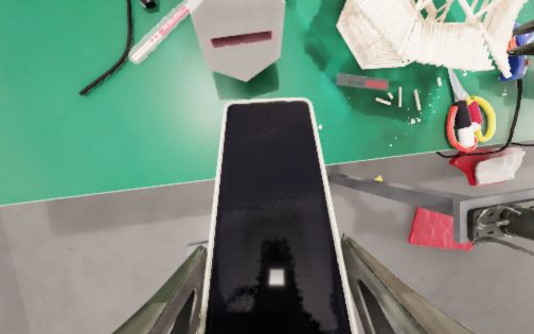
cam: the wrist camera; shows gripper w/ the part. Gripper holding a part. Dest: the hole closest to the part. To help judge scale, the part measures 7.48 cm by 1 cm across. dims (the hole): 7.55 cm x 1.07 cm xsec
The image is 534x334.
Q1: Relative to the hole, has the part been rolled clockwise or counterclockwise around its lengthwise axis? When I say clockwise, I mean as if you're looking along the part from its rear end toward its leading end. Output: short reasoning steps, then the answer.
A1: Across its leading end, its midline runs from x=229, y=104 to x=305, y=100
Matched to the hole, that would run from x=229, y=103 to x=305, y=102
So it's rolled about 3° counterclockwise
Answer: counterclockwise

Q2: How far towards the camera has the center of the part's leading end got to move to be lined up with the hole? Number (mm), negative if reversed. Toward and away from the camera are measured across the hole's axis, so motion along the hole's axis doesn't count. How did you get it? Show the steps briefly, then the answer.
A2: Leading end at x=267, y=102, hole at x=242, y=39
Gap along the axis ≈ 121.0 mm
Pushed straight in, it lands at x=240, y=26
Its miss has a component of 12.4 px closer to the camera
Scale that way ≈ 0.94 px/mm
Offset = 12.4 / 0.94 = 13.2 mm
Answer: -13.2

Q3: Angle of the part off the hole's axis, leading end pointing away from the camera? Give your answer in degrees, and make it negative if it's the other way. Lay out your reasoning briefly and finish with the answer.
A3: If it were straight, the part would be seen about 47° from end-on
It's seen about 42° from end-on
Its rear end leans 47 - 42 = 5° closer to the camera, so its leading end points farther from the camera
Answer: +5
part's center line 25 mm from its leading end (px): x=268, y=124
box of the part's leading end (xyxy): [229, 96, 305, 108]
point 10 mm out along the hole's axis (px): x=244, y=44
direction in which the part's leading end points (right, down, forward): [-0.02, -0.90, 0.44]
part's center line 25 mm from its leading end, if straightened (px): x=275, y=124
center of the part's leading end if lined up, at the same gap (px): x=268, y=113
